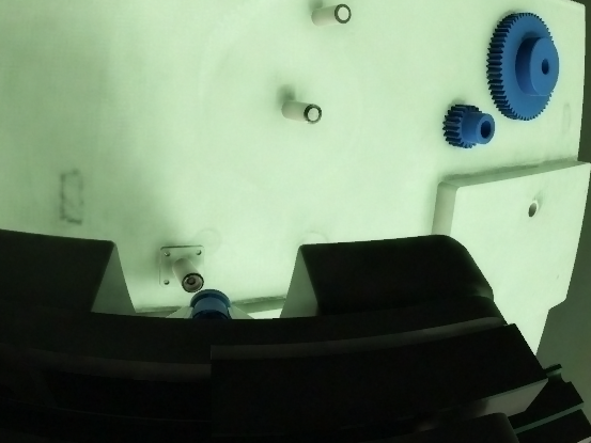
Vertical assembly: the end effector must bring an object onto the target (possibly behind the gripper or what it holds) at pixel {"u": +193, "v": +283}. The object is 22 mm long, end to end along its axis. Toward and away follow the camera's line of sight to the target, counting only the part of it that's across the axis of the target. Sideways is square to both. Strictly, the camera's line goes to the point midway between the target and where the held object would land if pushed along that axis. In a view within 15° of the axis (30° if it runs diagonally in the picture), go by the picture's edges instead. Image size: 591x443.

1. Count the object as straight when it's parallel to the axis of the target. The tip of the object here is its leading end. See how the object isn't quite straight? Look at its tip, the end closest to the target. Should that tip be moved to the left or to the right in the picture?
Left
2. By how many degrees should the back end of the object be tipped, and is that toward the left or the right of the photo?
15.6°, toward the right.
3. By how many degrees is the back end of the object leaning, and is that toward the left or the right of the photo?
15.6°, toward the left.
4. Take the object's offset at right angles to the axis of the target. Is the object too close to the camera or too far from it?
Too far
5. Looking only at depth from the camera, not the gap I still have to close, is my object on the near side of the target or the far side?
It's on the far side.
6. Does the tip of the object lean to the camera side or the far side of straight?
It leans to the far side, by 9.7°.
